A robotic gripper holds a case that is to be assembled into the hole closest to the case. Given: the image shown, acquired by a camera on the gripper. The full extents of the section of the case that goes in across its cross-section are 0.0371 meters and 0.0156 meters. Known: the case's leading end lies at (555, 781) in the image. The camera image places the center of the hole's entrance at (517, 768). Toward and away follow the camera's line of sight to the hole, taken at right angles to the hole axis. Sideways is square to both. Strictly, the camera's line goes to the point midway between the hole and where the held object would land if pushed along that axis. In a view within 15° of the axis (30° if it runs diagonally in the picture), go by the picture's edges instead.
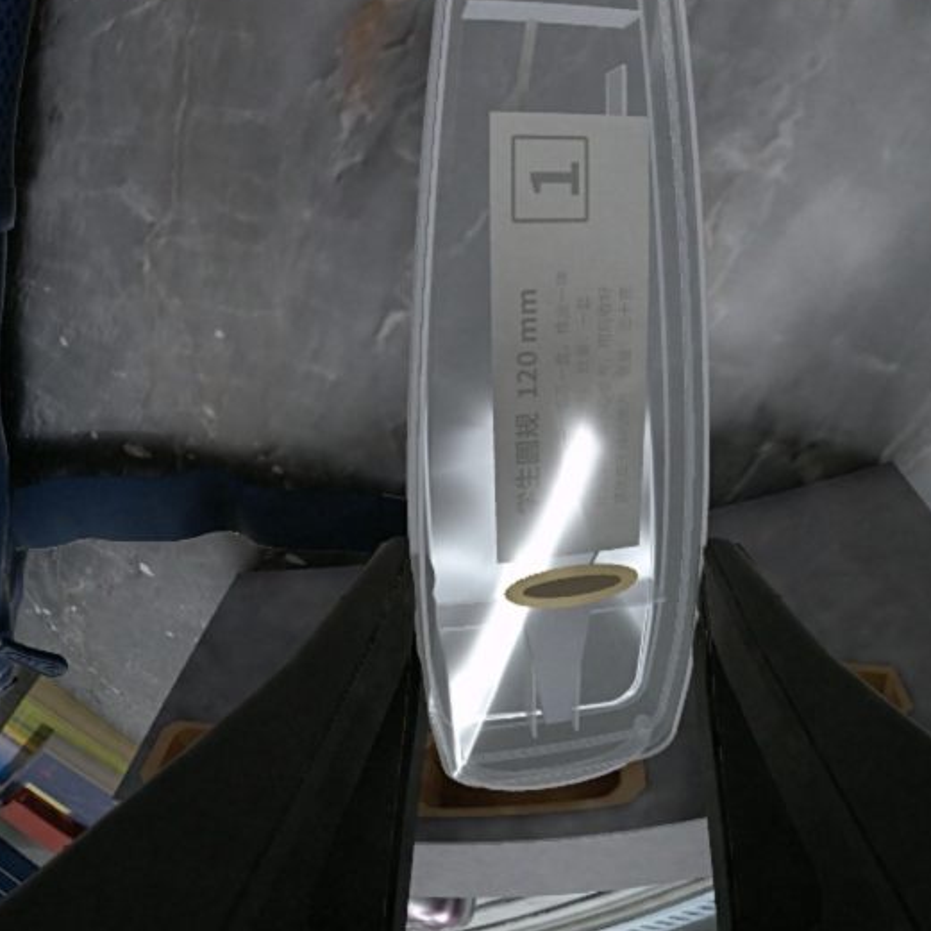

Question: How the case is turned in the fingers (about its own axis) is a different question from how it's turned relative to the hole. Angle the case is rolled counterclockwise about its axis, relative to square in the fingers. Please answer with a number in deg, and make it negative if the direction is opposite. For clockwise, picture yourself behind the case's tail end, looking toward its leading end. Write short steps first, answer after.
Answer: Across its leading end, its midline runs from (500, 789) to (608, 771)
Square in the fingers, that would run from (500, 780) to (610, 780)
So it's rolled about 14° counterclockwise
=> 14
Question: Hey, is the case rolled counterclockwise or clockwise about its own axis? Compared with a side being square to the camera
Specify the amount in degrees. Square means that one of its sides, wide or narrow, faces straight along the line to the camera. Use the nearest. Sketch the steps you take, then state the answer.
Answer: Across its leading end, its midline runs from (500, 789) to (608, 771)
Square to the camera, that would run from (500, 780) to (610, 780)
So it's rolled about 14° counterclockwise
=> counterclockwise, 14 degrees
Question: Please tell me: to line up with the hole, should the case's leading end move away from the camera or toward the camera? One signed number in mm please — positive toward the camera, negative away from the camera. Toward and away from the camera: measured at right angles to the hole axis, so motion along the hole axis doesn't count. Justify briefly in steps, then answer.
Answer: Leading end at (555, 781), hole at (517, 768)
Gap along the axis ≈ 2.7 mm
Pushed straight in, it lands at (558, 787)
Its miss has a component of 33.9 px toward the camera
Scale that way ≈ 4.1 px/mm
Offset = 33.9 / 4.1 = 8.3 mm
=> -8.3
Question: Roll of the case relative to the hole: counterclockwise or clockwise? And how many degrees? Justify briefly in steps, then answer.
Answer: Across its leading end, its midline runs from (500, 789) to (608, 771)
Matched to the hole, that would run from (500, 779) to (610, 781)
So it's rolled about 15° counterclockwise
=> counterclockwise, 15 degrees
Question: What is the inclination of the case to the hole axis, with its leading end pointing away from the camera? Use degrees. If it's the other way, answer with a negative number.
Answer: -5
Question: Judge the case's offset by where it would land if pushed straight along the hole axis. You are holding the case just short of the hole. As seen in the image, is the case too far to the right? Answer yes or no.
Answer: Yes
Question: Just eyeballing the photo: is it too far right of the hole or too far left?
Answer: It's too far right.
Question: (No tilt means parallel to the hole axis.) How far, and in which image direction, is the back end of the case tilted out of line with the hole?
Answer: 16° to the right
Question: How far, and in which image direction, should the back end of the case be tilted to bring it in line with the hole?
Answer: 16° to the left
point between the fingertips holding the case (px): (563, 576)
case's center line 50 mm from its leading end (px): (557, 566)
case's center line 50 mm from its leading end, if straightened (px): (478, 608)
